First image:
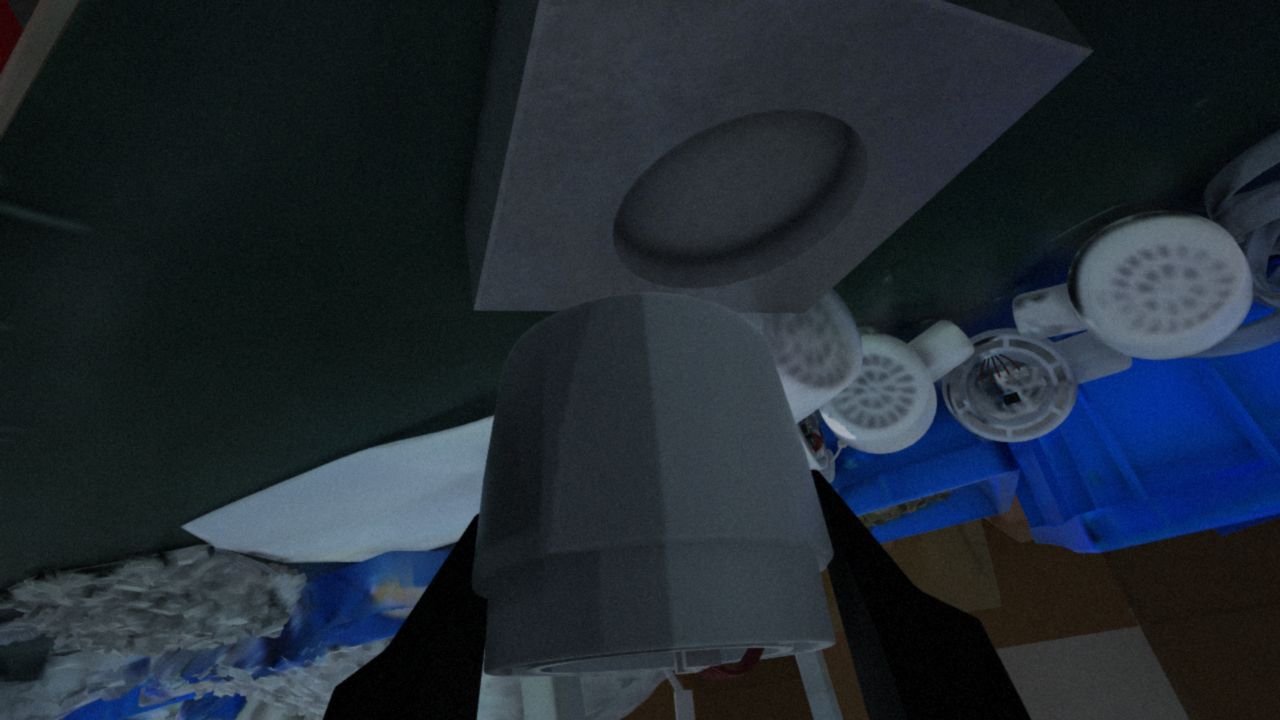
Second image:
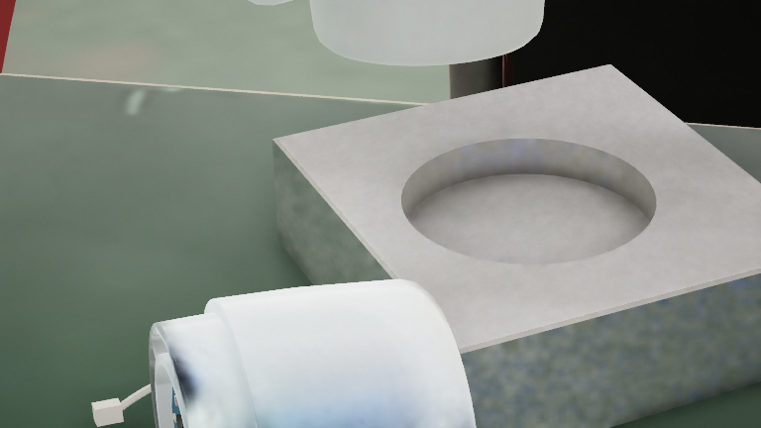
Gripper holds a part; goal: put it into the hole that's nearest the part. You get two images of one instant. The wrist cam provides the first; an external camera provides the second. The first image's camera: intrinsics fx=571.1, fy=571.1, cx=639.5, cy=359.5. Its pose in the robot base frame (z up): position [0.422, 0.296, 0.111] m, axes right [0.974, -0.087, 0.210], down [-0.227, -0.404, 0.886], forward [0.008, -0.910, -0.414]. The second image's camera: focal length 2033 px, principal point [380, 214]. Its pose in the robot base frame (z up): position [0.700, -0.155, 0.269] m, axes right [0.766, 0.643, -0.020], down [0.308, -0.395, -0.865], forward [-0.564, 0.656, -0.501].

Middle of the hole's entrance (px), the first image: [738, 216]
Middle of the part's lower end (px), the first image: [636, 363]
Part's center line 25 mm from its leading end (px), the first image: [645, 478]
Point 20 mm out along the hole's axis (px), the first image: [764, 286]
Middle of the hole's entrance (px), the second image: [528, 197]
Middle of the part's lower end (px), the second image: [428, 39]
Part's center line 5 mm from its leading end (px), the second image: [428, 19]
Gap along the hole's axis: 31.8 mm
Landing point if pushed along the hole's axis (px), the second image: [430, 156]
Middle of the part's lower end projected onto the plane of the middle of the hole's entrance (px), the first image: [608, 241]

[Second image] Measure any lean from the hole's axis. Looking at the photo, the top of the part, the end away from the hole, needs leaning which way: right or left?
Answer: right

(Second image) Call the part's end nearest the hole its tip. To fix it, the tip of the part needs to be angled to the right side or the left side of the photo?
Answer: It needs to be angled to the left side.

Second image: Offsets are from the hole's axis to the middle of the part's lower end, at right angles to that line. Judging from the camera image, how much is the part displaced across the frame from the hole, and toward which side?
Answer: 23.8 mm toward the left

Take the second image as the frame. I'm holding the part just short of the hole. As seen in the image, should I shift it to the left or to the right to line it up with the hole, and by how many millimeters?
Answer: To the right, 23.8 mm

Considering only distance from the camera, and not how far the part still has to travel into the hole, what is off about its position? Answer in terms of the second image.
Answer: It is too far from the camera

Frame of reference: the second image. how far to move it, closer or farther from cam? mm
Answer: closer, 20.5 mm

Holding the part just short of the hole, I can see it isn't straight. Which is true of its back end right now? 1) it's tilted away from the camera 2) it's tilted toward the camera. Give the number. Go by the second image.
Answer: 1

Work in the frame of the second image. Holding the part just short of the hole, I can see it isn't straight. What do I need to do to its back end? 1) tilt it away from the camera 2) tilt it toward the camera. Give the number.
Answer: 2
